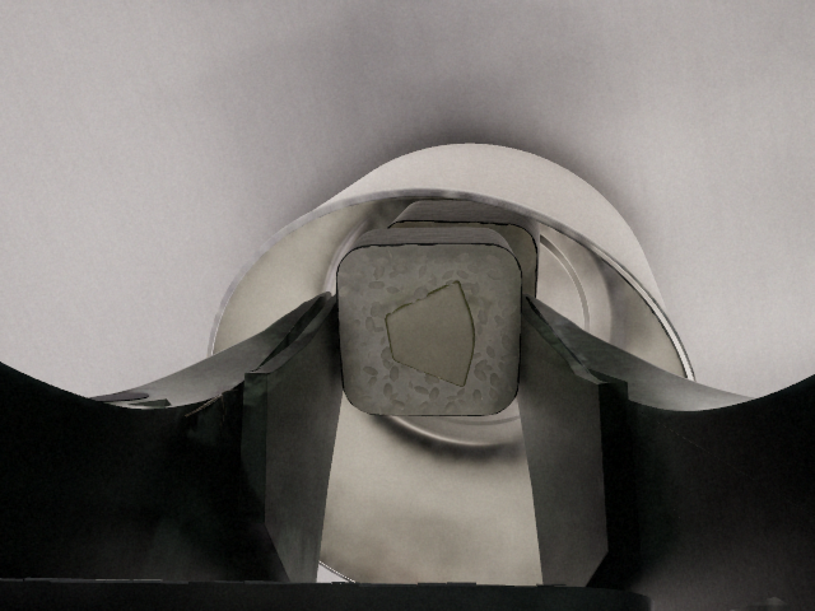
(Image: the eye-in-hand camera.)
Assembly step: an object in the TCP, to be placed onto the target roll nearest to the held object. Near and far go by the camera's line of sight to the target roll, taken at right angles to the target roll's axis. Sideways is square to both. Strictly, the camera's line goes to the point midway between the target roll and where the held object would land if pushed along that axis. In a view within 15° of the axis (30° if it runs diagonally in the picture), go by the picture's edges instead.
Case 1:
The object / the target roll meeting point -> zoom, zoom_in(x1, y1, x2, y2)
zoom_in(230, 120, 600, 490)
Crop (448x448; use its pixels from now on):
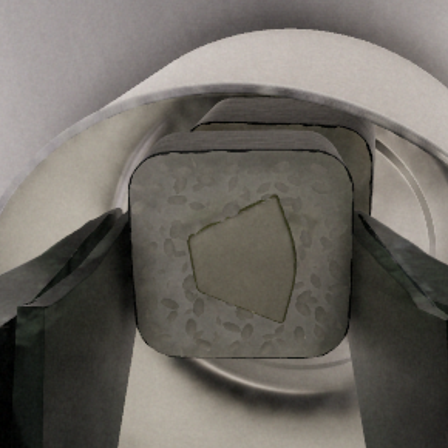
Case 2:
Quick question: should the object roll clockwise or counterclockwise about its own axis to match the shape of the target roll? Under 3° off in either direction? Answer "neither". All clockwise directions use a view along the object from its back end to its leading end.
neither
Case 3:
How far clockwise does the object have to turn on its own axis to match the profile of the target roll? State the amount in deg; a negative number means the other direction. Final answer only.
+1
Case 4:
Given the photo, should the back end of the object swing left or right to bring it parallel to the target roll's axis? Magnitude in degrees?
left, 7°
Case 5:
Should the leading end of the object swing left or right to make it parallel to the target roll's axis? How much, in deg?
right, 7°
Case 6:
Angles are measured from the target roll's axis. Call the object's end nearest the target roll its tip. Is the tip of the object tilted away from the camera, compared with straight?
Yes
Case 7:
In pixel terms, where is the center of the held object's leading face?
[243, 224]
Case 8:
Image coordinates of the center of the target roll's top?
[272, 216]
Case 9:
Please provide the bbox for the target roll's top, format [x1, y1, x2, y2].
[176, 120, 375, 307]
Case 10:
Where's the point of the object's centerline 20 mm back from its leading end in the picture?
[241, 254]
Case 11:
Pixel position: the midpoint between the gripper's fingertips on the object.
[240, 182]
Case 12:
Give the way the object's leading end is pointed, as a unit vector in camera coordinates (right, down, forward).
[0.06, -0.29, 0.96]
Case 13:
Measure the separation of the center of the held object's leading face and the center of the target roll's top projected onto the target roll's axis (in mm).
6.4 mm
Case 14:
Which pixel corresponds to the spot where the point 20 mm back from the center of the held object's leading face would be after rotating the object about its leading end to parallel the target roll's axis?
[222, 264]
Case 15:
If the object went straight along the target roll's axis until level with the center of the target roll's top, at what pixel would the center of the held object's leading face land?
[248, 212]
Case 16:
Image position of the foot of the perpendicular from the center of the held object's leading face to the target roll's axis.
[267, 227]
